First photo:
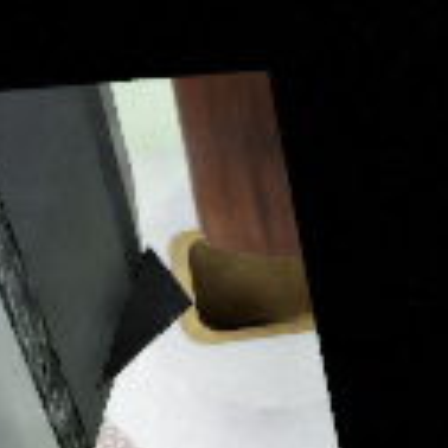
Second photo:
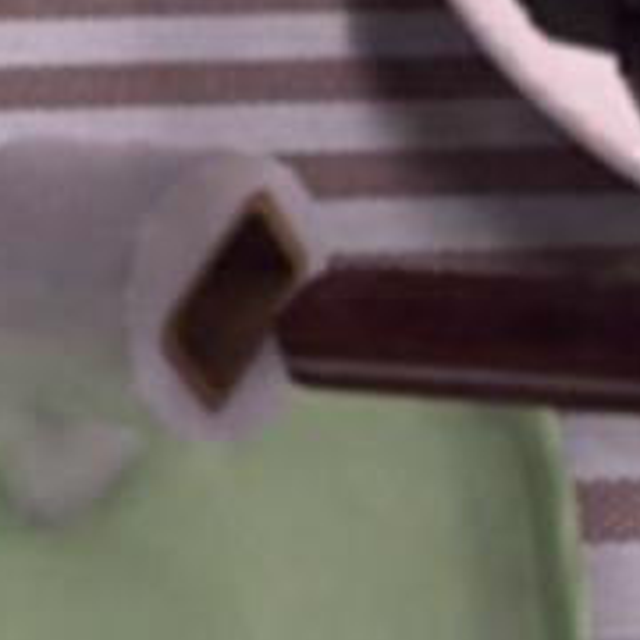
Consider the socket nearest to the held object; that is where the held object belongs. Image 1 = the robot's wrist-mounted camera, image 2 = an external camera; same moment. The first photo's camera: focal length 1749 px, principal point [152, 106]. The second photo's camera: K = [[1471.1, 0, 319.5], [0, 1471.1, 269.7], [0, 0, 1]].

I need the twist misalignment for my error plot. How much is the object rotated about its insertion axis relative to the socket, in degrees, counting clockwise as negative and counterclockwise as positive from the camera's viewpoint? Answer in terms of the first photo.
-19°
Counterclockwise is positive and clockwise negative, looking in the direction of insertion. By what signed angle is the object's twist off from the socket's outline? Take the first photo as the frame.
-19°
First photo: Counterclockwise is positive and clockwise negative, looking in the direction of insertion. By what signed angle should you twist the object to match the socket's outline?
+19°
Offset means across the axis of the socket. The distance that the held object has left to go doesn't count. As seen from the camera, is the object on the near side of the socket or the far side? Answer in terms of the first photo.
far
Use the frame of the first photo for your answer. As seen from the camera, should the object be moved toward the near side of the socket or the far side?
near
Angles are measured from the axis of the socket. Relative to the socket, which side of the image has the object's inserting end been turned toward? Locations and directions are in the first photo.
Right
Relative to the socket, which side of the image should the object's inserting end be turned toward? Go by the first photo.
Left
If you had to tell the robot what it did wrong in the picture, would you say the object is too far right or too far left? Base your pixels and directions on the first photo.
I'd say it's too far left.
